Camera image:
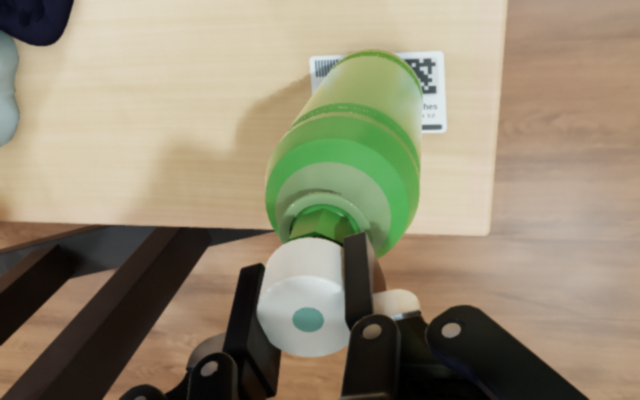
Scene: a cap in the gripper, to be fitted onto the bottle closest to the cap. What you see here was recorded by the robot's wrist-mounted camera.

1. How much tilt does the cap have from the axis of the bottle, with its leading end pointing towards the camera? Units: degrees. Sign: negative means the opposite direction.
+1
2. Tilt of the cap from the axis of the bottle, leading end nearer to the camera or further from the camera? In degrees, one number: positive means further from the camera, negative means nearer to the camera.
-1
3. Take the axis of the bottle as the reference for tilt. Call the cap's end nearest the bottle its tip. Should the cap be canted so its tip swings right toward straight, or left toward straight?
Right
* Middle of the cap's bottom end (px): (312, 276)
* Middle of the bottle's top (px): (315, 264)
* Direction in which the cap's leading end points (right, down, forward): [0.05, -0.48, 0.87]
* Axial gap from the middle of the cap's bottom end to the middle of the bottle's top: 6.1 mm
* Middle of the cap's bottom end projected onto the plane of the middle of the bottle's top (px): (315, 265)
